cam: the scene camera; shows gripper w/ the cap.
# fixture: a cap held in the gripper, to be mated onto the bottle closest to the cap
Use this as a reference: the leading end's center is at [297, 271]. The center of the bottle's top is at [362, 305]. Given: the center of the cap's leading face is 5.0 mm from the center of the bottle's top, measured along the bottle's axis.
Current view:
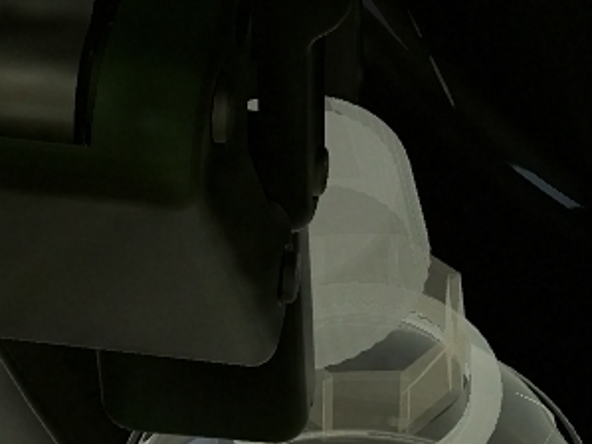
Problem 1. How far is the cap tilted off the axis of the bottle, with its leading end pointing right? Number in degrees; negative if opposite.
+10
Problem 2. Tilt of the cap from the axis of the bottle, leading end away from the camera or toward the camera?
away
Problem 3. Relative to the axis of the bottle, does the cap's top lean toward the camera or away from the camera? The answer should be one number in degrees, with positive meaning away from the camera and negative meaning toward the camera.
-3
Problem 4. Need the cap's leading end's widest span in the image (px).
269 px
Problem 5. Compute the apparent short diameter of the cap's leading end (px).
197 px
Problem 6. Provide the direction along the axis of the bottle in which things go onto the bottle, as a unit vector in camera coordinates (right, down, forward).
[-0.03, 0.69, 0.73]
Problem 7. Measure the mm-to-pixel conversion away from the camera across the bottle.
6.6
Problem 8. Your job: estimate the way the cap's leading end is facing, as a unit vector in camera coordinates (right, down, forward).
[0.15, 0.64, 0.75]
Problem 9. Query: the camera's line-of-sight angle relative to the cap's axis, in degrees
43°
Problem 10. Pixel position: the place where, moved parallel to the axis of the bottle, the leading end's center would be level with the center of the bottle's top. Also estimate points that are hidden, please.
[297, 303]
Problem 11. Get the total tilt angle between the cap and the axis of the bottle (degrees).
11°
